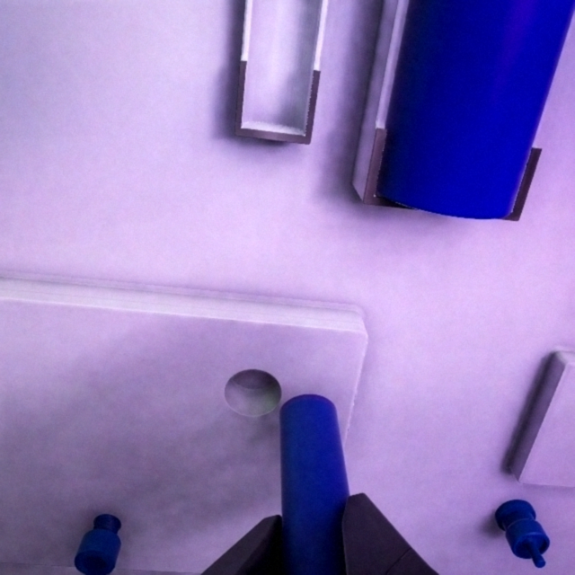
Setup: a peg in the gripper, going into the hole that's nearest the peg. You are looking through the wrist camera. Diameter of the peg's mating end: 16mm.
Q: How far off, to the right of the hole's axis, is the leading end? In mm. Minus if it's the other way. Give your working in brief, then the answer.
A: Leading end at [307, 413], hole at [252, 393]
Gap along the axis ≈ 12.6 mm
Pushed straight in, it lands at [305, 386]
Its miss has a component of 52.4 px to the right
Scale that way ≈ 3.37 px/mm
Offset = 52.4 / 3.37 = 15.5 mm
Answer: 15.5

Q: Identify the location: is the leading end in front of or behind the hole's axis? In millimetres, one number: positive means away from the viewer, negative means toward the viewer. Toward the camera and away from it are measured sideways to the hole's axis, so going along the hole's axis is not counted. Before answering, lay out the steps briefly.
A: Leading end at [307, 413], hole at [252, 393]
Gap along the axis ≈ 12.6 mm
Pushed straight in, it lands at [305, 386]
Its miss has a component of 5.7 px toward the viewer
Scale that way ≈ 2.77 px/mm
Offset = 5.7 / 2.77 = 2.1 mm
Answer: -2.1

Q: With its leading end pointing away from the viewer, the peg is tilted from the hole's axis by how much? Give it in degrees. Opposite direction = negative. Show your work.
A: If it were straight, the peg would be seen about 39° from end-on
It's seen about 47° from end-on
Its back end leans 47 - 39 = 8° away from the viewer, so its leading end points toward the viewer
Answer: -8

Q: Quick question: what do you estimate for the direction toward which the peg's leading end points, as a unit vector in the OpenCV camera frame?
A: [-0.03, -0.54, 0.84]

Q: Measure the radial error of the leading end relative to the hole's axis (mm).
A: 15.7 mm
